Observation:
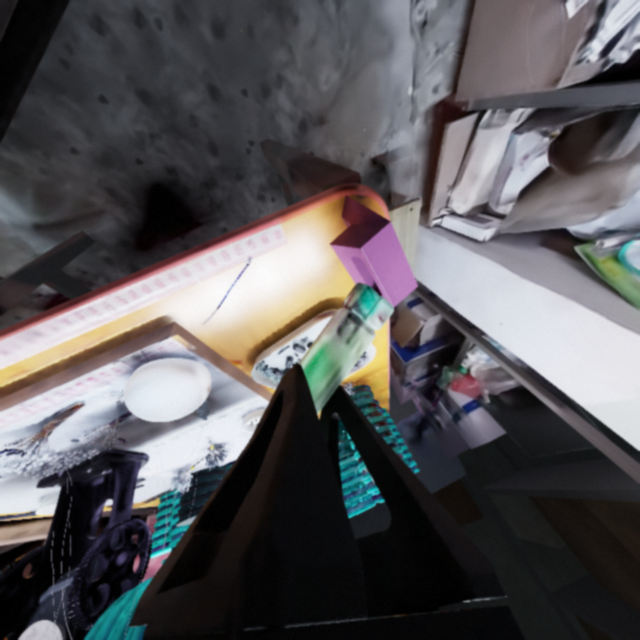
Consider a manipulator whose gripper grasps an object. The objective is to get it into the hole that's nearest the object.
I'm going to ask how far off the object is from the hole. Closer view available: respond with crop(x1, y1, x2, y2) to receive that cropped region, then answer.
crop(220, 210, 450, 440)
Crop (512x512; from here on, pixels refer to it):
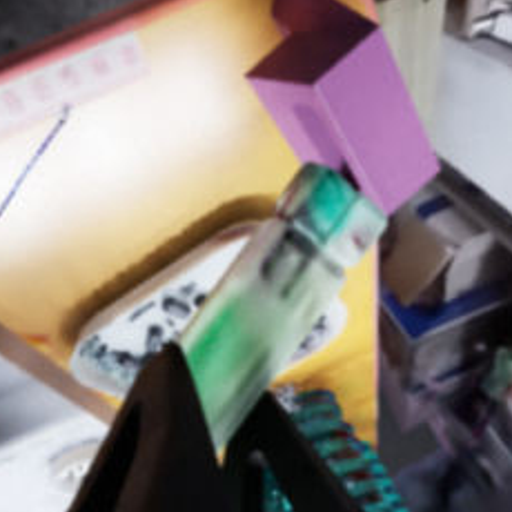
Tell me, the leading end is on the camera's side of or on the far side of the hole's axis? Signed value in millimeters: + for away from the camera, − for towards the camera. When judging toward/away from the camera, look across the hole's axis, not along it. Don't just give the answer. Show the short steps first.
Leading end at (353, 187), hole at (326, 149)
Gap along the axis ≈ 5.5 mm
Pushed straight in, it lands at (370, 173)
Its miss has a component of 16.1 px towards the camera
Scale that way ≈ 1.3 px/mm
Offset = 16.1 / 1.3 = 12.4 mm
=> -12.4
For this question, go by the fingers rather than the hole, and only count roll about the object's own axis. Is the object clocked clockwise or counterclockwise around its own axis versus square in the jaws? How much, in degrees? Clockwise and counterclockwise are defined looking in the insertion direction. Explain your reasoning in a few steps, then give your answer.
Across its leading end, its midline runs from (322, 158) to (381, 214)
Square in the fingers, that would run from (319, 157) to (384, 215)
So it's rolled about 7° clockwise
=> clockwise, 7°
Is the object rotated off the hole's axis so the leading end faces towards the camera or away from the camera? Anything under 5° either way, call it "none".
none
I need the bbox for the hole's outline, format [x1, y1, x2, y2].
[287, 101, 365, 195]
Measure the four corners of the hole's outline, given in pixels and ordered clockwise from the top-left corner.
(287, 101), (316, 108), (365, 195), (335, 181)
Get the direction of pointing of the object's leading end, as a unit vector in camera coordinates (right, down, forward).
[0.58, -0.81, -0.06]
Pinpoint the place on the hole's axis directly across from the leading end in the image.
(311, 162)
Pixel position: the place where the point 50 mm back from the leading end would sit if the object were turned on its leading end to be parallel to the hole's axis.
(201, 320)
